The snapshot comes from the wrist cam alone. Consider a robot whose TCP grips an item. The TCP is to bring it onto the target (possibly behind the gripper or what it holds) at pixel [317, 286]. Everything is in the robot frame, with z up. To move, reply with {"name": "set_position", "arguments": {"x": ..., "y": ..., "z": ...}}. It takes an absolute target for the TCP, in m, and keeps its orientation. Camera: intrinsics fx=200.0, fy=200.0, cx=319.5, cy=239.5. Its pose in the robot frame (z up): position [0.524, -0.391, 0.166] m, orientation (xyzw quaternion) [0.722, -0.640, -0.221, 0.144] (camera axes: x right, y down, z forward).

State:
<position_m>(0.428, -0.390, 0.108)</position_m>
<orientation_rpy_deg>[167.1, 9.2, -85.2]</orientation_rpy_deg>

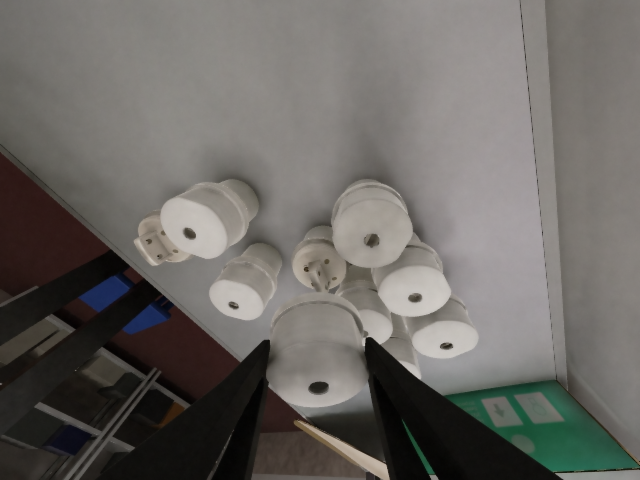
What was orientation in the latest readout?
[167.1, 9.2, -85.2]

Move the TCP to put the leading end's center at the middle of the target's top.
{"name": "set_position", "arguments": {"x": 0.428, "y": -0.386, "z": 0.075}}
